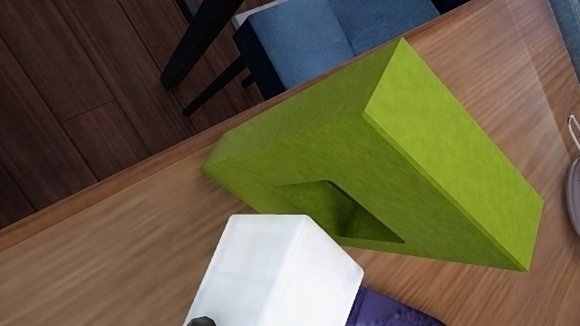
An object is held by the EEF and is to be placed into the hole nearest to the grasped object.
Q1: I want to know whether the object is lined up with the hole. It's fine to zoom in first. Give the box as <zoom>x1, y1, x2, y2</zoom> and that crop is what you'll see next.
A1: <zoom>160, 6, 480, 326</zoom>
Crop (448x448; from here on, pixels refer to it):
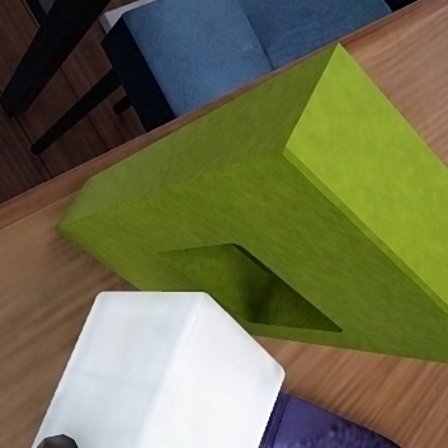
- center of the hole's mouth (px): (243, 289)
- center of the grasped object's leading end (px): (191, 328)
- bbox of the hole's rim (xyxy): [155, 242, 346, 333]
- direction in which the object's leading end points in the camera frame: [0.37, -0.78, 0.51]
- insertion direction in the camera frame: [0.46, -0.80, 0.38]
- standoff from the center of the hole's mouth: 14.1 mm
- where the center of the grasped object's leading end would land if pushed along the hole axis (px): (218, 276)
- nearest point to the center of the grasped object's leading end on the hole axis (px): (218, 342)
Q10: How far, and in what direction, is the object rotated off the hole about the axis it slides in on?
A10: 14 degrees clockwise
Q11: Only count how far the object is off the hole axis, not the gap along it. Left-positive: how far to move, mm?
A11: -6.8 mm
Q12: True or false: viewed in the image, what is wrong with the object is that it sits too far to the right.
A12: False
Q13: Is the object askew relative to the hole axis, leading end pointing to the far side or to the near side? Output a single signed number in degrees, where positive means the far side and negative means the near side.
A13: +8
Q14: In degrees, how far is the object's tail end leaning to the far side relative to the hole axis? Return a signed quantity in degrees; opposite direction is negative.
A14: -8
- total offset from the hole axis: 6.8 mm
